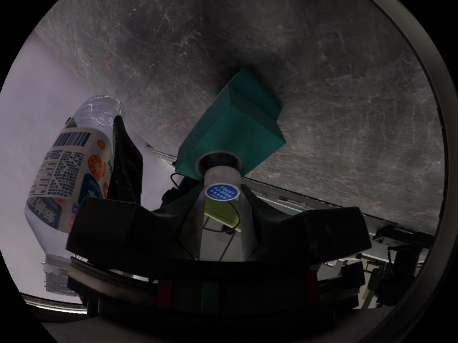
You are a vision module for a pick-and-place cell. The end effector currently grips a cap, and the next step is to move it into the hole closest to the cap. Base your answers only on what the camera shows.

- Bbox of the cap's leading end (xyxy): [204, 165, 240, 186]
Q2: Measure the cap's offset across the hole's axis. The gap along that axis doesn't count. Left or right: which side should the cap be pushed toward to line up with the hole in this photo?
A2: left
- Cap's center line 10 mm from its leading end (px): (222,186)
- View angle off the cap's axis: 55°
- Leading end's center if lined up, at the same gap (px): (218,168)
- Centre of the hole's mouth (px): (218,167)
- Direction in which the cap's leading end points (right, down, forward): [0.00, -0.80, 0.60]
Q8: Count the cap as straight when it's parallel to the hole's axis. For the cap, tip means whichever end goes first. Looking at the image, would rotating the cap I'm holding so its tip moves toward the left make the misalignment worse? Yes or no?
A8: No
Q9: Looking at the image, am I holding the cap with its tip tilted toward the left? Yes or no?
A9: No
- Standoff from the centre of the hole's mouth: 1.5 mm
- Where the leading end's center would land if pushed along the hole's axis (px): (222,175)
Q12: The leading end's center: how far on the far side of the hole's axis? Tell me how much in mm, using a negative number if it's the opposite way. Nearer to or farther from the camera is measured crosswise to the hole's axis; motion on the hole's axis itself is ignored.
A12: +10.9
